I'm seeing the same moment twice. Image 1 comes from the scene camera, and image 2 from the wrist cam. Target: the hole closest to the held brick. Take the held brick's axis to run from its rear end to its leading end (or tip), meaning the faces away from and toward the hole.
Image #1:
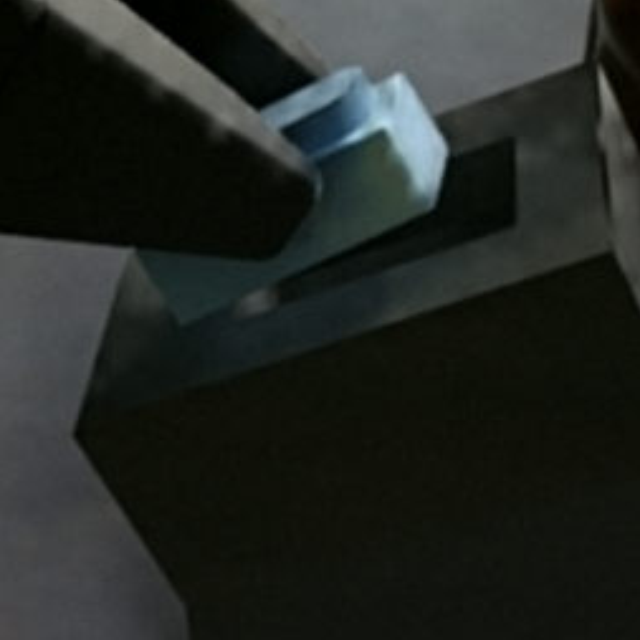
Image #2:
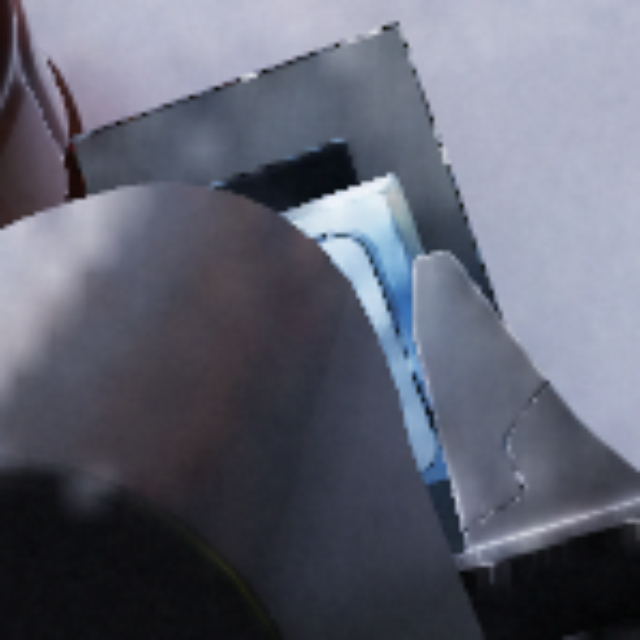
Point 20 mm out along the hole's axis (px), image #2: [302, 318]
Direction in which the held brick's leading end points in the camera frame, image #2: [0.11, -0.18, 0.98]
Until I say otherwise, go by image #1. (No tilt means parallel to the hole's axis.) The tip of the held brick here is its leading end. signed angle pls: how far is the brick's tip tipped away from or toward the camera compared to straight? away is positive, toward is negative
-11°
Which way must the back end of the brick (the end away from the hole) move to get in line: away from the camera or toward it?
Toward it
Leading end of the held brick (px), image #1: [316, 235]
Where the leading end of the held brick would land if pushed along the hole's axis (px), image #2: [379, 326]
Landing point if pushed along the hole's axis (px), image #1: [335, 269]
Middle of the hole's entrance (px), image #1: [375, 226]
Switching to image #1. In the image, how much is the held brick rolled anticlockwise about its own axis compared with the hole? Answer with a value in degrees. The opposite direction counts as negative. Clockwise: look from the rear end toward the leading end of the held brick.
0
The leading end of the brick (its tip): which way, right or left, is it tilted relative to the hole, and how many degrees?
Right, 3°
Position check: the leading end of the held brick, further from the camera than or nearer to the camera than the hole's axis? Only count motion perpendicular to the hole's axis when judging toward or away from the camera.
Nearer
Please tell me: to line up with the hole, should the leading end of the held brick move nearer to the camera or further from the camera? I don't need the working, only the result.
Further
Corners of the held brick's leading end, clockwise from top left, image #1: [210, 259], [449, 145], [434, 208], [179, 328]
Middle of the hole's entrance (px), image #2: [317, 305]
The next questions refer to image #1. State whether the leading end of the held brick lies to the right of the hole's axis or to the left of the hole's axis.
Left
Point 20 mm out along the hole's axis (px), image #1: [299, 83]
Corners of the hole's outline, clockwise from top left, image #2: [191, 191], [343, 137], [443, 420], [290, 474]
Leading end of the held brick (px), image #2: [377, 330]
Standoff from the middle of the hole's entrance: 4.9 mm
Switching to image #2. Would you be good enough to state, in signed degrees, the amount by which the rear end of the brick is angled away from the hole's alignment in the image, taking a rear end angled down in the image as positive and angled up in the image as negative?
+9°
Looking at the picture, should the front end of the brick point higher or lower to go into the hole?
lower
